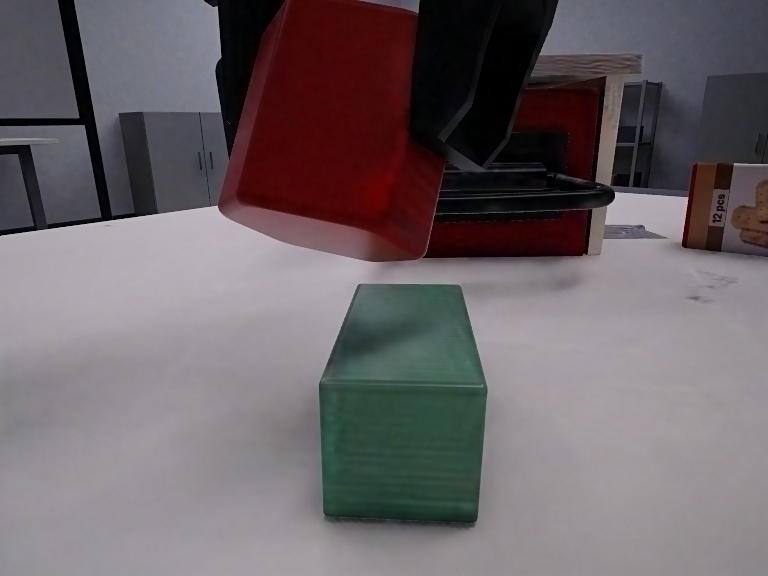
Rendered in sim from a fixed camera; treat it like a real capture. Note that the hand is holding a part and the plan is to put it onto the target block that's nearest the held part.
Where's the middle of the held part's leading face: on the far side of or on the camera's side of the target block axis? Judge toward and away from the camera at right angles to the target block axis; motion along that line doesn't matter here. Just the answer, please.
camera's side

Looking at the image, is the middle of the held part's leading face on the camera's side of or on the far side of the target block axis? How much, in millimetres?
camera's side, 5 mm

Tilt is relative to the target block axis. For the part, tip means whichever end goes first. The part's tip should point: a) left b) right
b

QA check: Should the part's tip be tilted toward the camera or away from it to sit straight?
The tip should be tilted 24° away from the camera.
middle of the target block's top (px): (406, 321)
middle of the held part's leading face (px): (320, 238)
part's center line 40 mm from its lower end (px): (363, 59)
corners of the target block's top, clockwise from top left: (356, 282), (461, 282), (490, 385), (317, 382)
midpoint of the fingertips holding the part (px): (354, 146)
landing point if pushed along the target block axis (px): (325, 332)
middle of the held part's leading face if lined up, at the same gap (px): (406, 231)
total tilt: 27°
